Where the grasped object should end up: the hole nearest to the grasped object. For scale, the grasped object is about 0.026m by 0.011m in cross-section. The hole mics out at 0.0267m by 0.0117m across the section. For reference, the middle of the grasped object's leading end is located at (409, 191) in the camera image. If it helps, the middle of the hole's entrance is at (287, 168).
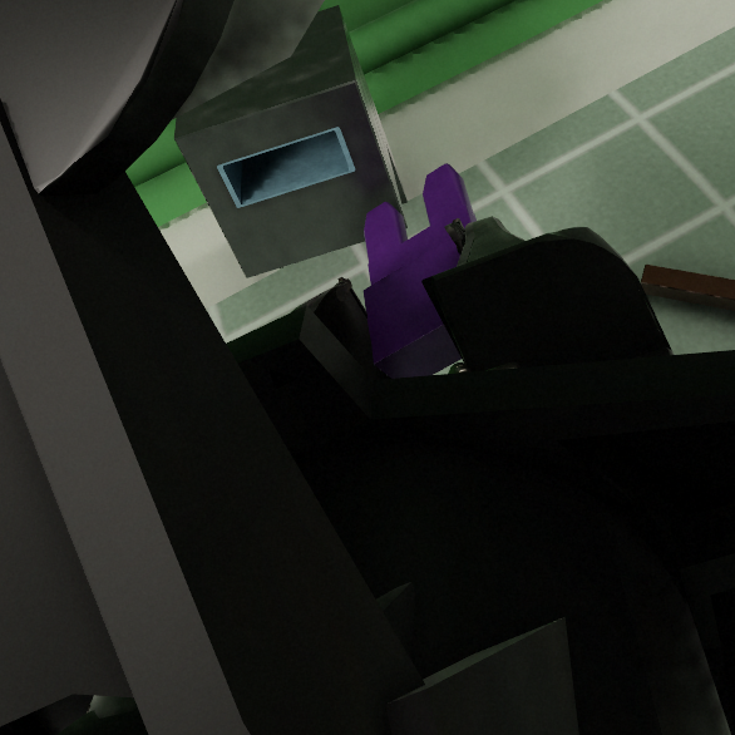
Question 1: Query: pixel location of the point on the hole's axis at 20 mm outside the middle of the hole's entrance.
(291, 221)
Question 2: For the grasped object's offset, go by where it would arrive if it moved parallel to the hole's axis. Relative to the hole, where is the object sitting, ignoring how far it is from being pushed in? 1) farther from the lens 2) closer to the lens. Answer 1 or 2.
1
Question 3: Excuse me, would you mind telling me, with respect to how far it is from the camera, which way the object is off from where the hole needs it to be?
Too far from the camera
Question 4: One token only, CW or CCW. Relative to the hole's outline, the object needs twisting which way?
CW
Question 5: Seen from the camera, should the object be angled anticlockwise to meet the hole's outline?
No
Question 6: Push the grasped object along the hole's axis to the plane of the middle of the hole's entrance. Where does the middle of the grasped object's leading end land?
(406, 181)
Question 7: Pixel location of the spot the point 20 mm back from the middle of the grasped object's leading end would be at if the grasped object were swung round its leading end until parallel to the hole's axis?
(424, 245)
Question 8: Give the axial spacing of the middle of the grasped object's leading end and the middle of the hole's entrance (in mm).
4.2
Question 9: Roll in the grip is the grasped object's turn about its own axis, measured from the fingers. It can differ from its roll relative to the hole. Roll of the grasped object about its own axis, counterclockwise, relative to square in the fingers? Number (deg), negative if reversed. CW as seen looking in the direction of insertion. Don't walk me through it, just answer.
8
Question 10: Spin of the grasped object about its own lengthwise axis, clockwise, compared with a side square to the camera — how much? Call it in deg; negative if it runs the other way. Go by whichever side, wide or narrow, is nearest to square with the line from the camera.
-25
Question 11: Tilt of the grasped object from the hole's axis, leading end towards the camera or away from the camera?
Towards
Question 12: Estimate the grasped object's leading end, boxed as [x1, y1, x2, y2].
[363, 159, 457, 222]
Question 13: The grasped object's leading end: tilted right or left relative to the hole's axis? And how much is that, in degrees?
1° right
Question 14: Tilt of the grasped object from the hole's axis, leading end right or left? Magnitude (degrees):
1° right
